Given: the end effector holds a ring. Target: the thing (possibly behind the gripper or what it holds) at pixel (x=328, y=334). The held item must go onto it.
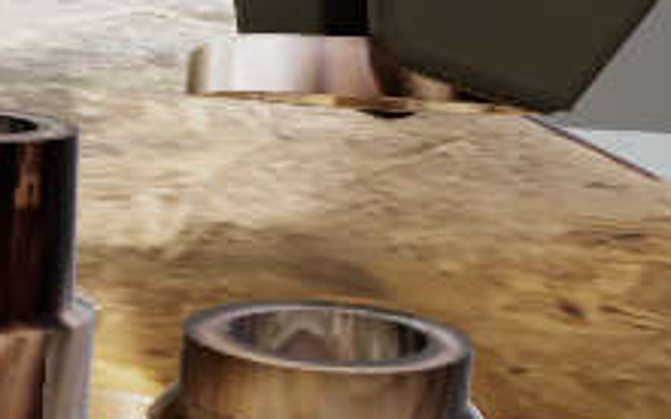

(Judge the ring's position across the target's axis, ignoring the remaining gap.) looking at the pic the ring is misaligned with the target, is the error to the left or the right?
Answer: to the right
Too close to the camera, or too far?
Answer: Too far.
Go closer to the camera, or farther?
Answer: Closer.
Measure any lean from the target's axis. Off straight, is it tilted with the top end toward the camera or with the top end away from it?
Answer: Top away
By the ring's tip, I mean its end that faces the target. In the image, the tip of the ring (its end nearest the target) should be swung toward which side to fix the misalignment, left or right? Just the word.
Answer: left
